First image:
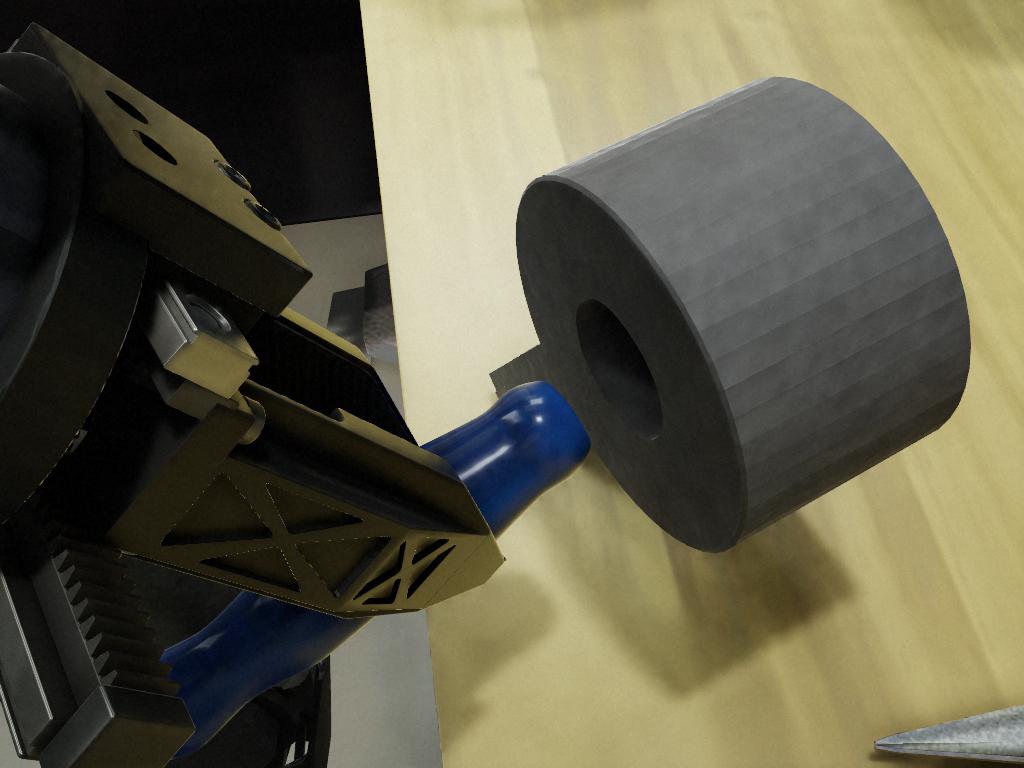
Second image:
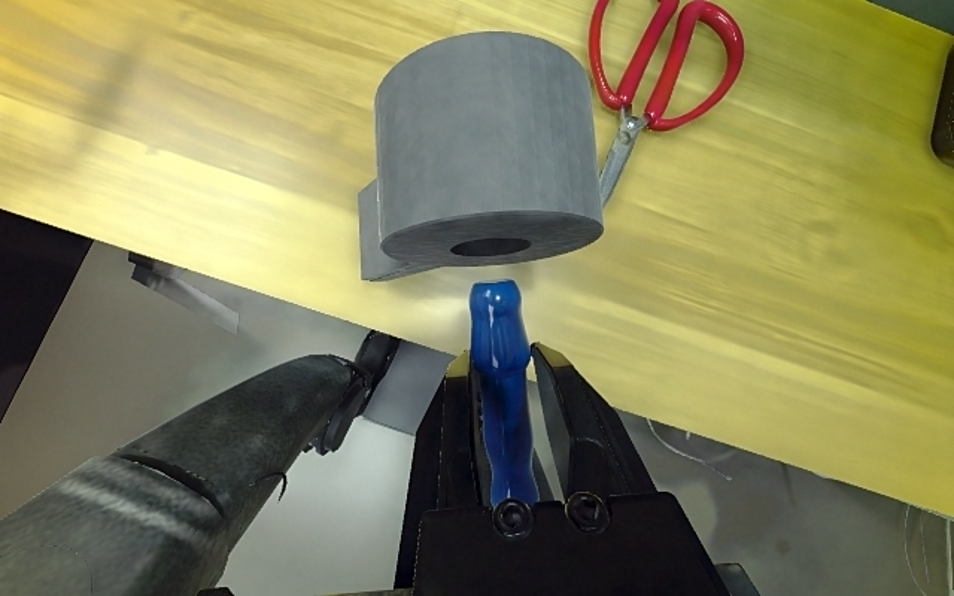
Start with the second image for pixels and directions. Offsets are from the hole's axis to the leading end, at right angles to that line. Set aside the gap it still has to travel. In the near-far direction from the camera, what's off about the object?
It's too far from the camera.
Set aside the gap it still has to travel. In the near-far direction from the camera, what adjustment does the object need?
Move it nearer the camera.
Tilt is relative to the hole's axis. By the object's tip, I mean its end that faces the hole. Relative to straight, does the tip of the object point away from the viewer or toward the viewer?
toward
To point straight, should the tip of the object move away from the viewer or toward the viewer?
away
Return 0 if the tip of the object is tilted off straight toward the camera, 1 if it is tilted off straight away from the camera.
0
